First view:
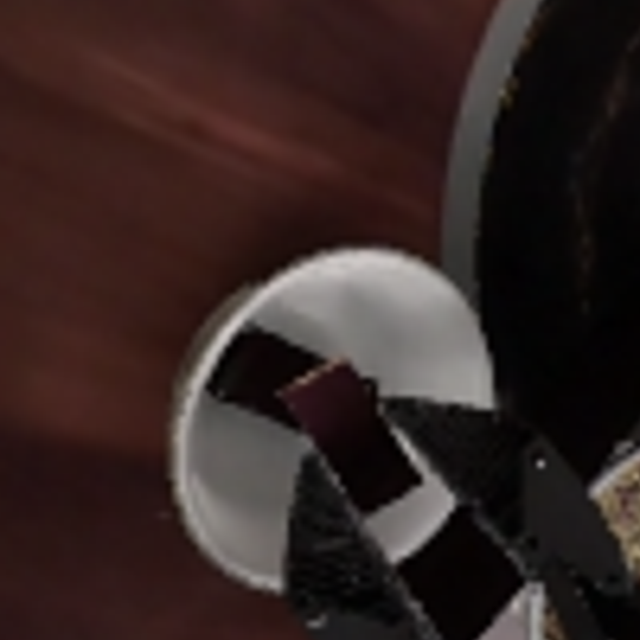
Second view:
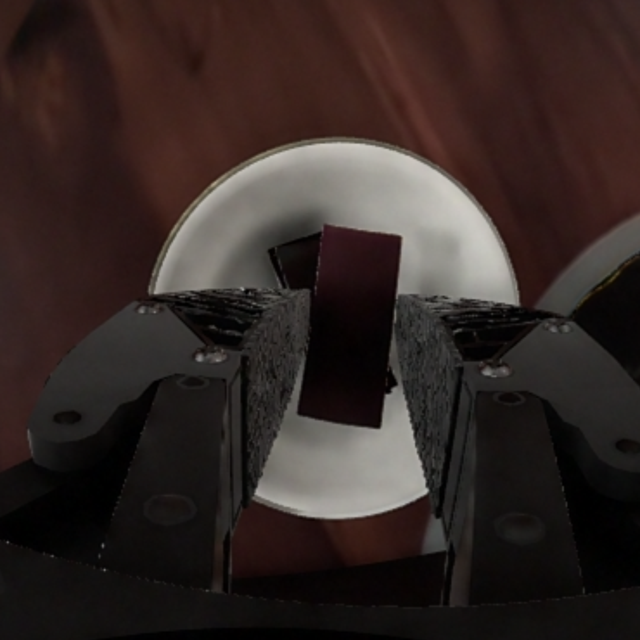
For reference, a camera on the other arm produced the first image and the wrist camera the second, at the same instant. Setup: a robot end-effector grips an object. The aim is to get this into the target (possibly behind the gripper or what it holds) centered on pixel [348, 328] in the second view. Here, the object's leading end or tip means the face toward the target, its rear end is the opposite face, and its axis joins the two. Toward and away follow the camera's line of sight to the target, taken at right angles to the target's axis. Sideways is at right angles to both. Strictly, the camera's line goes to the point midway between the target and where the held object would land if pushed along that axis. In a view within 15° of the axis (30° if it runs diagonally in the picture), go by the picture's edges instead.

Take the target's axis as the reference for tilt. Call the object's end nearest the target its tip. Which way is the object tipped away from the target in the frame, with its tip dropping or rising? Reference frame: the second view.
dropping

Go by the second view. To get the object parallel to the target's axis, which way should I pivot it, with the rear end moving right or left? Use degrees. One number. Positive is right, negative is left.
14

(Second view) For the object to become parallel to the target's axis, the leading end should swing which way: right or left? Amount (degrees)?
Left, 14 degrees

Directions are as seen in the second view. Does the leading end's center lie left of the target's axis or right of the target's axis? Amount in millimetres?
Left, 1 mm

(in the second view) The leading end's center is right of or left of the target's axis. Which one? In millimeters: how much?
Left, 1 mm

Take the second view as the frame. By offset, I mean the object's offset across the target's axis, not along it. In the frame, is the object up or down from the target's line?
It's up from the line in the frame.

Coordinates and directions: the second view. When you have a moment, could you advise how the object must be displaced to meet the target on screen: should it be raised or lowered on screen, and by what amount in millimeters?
Lowered, 1 mm
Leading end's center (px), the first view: [353, 437]
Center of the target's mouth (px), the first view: [343, 428]
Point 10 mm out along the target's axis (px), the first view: [361, 439]
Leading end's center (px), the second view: [351, 325]
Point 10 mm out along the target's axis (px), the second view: [357, 329]
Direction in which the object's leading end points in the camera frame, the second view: [0.08, 0.26, 0.96]
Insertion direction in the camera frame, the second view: [-0.16, 0.17, 0.97]
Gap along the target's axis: 8 mm
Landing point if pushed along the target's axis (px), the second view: [344, 325]
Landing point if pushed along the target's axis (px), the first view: [339, 428]
